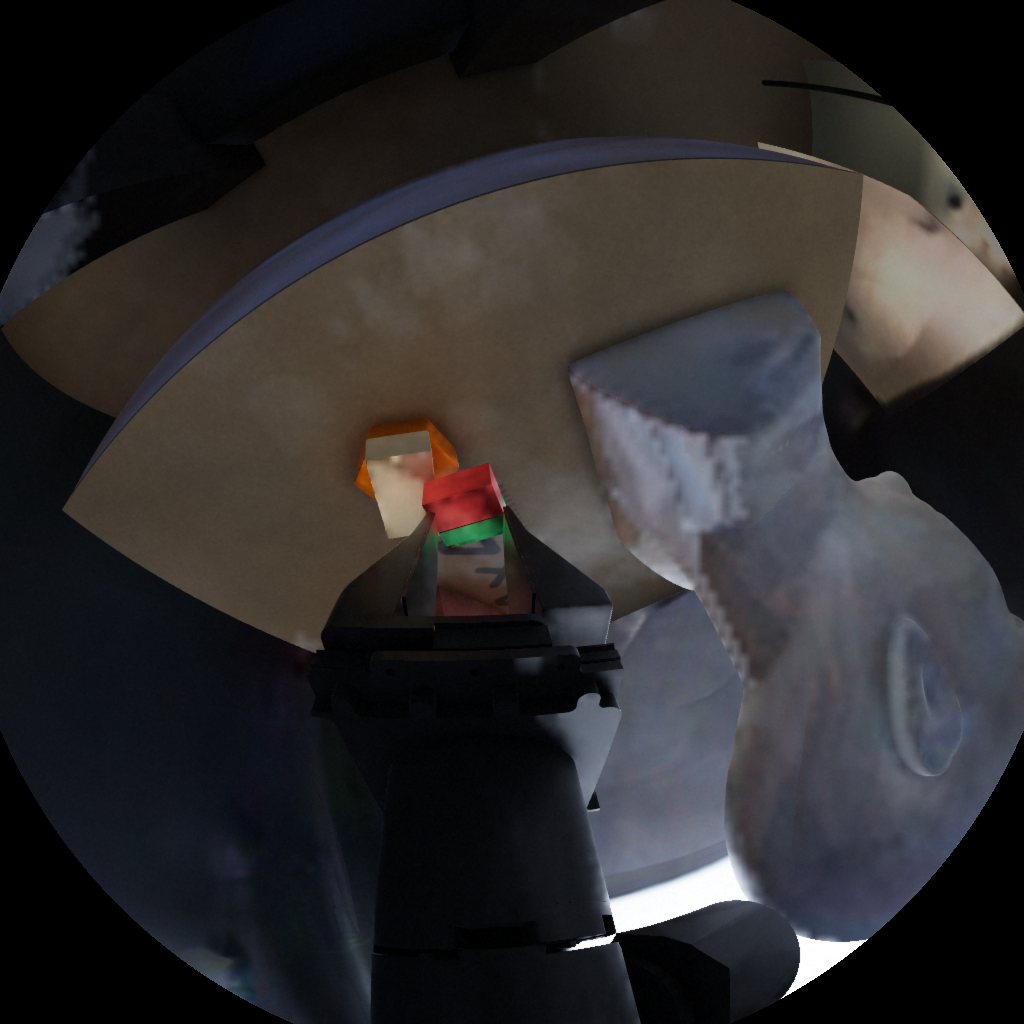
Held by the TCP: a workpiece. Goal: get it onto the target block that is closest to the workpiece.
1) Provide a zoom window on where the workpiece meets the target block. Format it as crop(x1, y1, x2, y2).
crop(240, 280, 590, 630)
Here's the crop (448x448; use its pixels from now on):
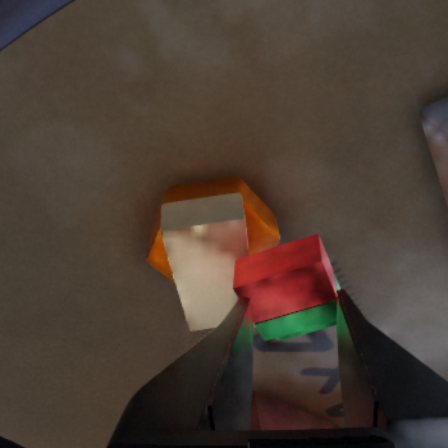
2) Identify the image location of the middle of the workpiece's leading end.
[289, 274]
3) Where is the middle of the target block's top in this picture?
[213, 282]
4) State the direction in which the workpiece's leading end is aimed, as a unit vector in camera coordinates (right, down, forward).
[-0.12, -0.67, 0.74]
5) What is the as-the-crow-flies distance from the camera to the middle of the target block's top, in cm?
18.5 cm
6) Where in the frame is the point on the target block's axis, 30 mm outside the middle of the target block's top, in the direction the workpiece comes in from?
[221, 349]
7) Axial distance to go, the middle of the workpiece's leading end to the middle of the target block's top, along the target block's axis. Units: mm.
5 mm
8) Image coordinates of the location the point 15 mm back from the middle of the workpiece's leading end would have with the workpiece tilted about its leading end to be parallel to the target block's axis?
[296, 306]
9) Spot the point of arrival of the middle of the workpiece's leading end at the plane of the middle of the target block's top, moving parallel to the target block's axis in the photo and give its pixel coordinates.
[287, 265]
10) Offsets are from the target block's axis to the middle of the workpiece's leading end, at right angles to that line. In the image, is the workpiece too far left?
No
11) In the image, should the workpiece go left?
Yes
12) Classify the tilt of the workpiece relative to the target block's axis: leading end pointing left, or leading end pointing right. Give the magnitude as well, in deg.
right, 8°
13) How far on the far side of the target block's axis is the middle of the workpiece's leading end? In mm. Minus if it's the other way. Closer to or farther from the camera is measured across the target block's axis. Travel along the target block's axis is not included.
-2
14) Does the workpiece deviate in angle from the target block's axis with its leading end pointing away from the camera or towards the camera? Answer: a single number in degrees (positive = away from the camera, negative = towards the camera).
10
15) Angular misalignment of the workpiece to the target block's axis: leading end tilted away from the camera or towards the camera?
away
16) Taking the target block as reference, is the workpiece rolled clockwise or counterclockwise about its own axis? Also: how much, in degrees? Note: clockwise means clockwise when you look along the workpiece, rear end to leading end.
counterclockwise, 18°
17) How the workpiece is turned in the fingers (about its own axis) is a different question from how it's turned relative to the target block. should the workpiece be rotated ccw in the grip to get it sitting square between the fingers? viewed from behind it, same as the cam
no
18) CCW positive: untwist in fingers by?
-18°
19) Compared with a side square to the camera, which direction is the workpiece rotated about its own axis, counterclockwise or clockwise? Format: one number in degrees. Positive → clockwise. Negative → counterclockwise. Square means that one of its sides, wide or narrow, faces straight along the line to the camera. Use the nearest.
-18
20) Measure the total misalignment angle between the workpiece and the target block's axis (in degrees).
12°
